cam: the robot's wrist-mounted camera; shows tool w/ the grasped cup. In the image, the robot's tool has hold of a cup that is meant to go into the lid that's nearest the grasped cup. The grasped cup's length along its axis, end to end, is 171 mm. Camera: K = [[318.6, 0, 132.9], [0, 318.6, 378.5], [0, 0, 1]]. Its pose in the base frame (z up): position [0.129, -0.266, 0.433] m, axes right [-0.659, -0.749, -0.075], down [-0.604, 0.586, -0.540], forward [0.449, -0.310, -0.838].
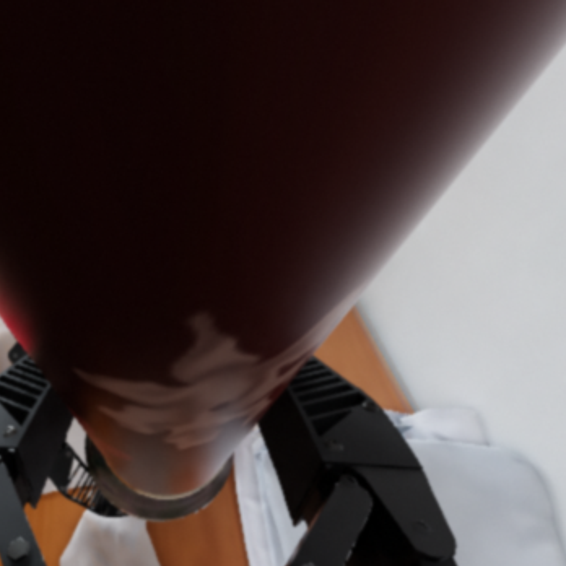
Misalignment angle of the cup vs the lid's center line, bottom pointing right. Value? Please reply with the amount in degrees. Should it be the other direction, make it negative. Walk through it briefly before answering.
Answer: Bottom at (164, 436)
50 mm back along its center line: (164, 390)
If it were straight, that would be at (164, 388)
The difference has a component of 0.5 px left
At about 2.5 px/mm, that's 0.5 / 2.5 = 0.2 mm
Its upper end leans asin(0.2 / 50) = 0° that way
Answer: 0
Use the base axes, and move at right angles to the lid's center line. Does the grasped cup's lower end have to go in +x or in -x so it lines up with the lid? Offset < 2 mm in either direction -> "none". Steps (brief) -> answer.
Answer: Move right ≈ -3.1 mm, along [-0.69, -0.72, 0.00]
Move away from the camera ≈ 8.4 mm, along [0.72, -0.69, 0.00]
x: -3.1 × -0.69 + 8.4 × 0.72 = 8.2 mm
Answer: +x
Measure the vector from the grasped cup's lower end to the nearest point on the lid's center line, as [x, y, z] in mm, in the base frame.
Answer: [8.2, -3.5, 0.0]
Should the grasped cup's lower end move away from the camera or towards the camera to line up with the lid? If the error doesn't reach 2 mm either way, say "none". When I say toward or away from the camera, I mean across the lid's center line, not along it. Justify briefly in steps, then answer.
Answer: Bottom at (164, 436), lid at (158, 435)
Gap along the axis ≈ 18.3 mm
Pushed straight in, it lands at (164, 448)
Its miss has a component of 13.5 px towards the camera
Scale that way ≈ 1.61 px/mm
Offset = 13.5 / 1.61 = 8.4 mm
Answer: away
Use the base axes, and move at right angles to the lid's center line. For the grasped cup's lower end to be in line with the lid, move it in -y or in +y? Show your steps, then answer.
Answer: Move right ≈ -3.1 mm, along [-0.69, -0.72, 0.00]
Move away from the camera ≈ 8.4 mm, along [0.72, -0.69, 0.00]
y: -3.1 × -0.72 + 8.4 × -0.69 = -3.6 mm
Answer: -y
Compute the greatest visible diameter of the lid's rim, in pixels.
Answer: 118 px
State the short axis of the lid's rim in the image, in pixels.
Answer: 110 px
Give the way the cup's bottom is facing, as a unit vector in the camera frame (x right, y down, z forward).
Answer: [0.08, 0.53, 0.85]
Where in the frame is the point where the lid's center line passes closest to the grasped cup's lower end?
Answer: (158, 422)
